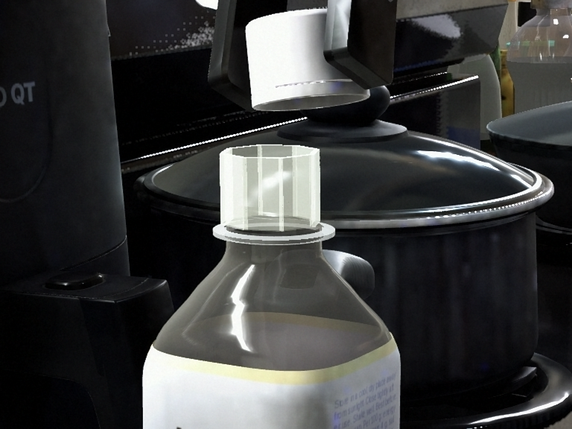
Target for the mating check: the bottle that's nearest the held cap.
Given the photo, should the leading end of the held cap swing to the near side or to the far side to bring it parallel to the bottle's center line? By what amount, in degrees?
Far side, 11°
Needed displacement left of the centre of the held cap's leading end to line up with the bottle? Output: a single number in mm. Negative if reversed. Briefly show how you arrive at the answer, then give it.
Leading end at [311, 103], bottle at [269, 150]
Gap along the axis ≈ 11.2 mm
Pushed straight on, it lands at [312, 146]
Its miss has a component of 42.6 px right
Scale that way ≈ 3.84 px/mm
Offset = 42.6 / 3.84 = 11.1 mm
=> 11.1
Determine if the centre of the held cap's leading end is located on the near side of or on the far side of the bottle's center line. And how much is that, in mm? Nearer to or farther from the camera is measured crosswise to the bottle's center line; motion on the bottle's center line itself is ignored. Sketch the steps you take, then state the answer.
Leading end at [311, 103], bottle at [269, 150]
Gap along the axis ≈ 11.2 mm
Pushed straight on, it lands at [312, 146]
Its miss has a component of 3.5 px to the far side
Scale that way ≈ 0.49 px/mm
Offset = 3.5 / 0.49 = 7.1 mm
=> Far side, 7.1 mm
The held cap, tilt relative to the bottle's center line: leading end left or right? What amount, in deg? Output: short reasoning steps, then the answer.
Leading end at [311, 103]
20 mm back along its center line: [302, 28]
If it were straight, that would be at [310, 27]
The difference has a component of 7.3 px left
At about 3.84 px/mm, that's 7.3 / 3.84 = 1.9 mm
Its upper end leans asin(1.9 / 20) = 5° that way, so its leading end points right
=> Right, 5°
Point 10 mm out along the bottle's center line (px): [268, 112]
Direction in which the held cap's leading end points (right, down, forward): [0.11, 0.99, -0.03]
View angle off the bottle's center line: 83°
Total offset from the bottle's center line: 13.1 mm
